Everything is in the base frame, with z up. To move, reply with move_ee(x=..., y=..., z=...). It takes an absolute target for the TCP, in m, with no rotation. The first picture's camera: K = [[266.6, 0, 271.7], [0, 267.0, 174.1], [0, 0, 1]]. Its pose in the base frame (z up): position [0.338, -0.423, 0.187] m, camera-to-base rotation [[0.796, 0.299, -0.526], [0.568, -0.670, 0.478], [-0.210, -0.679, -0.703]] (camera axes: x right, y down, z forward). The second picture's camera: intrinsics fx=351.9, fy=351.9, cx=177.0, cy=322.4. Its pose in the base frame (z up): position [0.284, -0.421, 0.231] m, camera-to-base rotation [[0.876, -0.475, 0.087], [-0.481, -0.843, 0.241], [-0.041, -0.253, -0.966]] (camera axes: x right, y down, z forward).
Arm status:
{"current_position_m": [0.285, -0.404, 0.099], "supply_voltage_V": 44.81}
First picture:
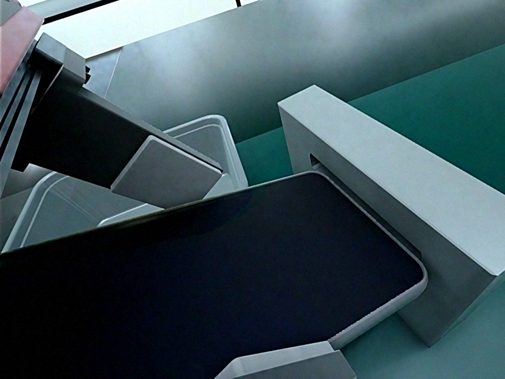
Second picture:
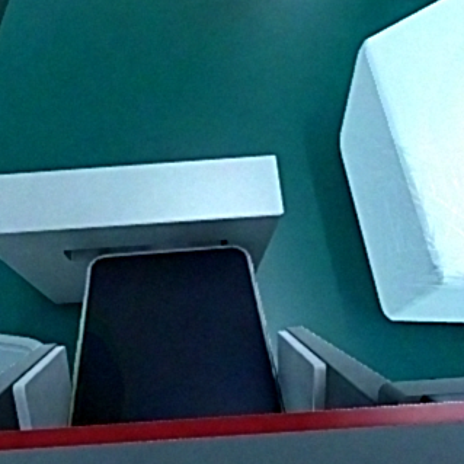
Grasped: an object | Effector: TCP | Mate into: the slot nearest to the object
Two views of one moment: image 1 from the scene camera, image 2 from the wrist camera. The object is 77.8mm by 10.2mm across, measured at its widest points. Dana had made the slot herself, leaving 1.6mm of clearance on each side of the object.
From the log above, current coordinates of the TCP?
[0.285, -0.404, 0.099]
